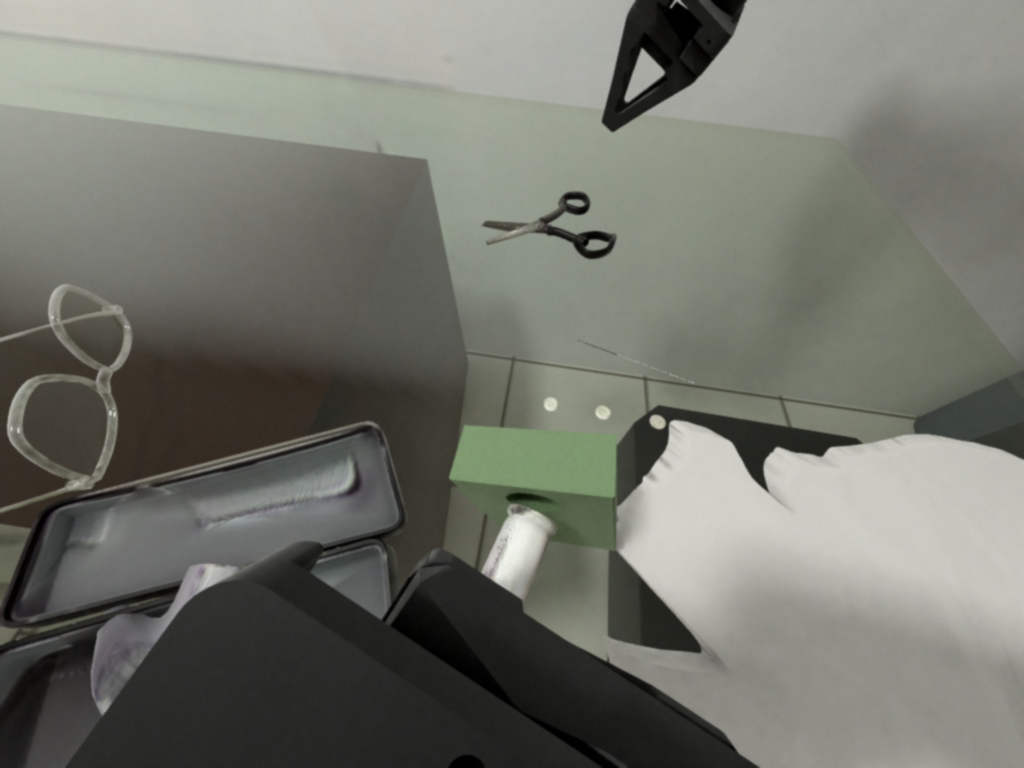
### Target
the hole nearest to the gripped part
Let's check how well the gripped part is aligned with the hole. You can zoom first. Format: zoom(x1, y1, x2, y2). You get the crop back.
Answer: zoom(440, 450, 590, 600)
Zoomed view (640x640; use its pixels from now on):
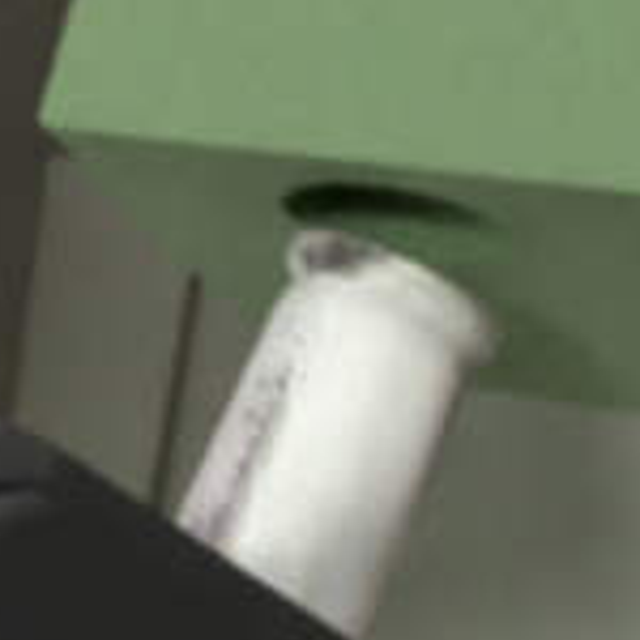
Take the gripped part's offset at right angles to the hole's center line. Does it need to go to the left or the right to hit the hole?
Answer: left
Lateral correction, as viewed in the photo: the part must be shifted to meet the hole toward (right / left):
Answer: Left
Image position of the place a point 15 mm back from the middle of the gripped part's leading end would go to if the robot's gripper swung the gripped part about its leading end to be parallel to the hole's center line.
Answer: [374, 446]
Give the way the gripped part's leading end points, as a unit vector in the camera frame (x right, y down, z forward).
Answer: [0.43, -0.79, 0.45]
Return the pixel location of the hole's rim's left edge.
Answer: [280, 202]
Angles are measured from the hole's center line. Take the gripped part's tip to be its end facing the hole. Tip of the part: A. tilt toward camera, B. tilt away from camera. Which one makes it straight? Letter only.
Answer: B
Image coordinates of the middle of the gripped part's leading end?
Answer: [399, 278]
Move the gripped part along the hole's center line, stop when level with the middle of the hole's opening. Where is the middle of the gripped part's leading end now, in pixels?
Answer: [407, 229]
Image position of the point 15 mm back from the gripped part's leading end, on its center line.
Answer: [334, 434]
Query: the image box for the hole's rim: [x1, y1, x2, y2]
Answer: [281, 183, 519, 263]
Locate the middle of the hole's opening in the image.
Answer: [398, 225]
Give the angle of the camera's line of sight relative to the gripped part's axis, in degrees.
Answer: 80
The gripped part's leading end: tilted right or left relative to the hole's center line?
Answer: right
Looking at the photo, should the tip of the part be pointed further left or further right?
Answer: It should be pointed further left.
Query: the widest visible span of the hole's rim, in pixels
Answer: 242
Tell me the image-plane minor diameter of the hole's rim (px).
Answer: 66
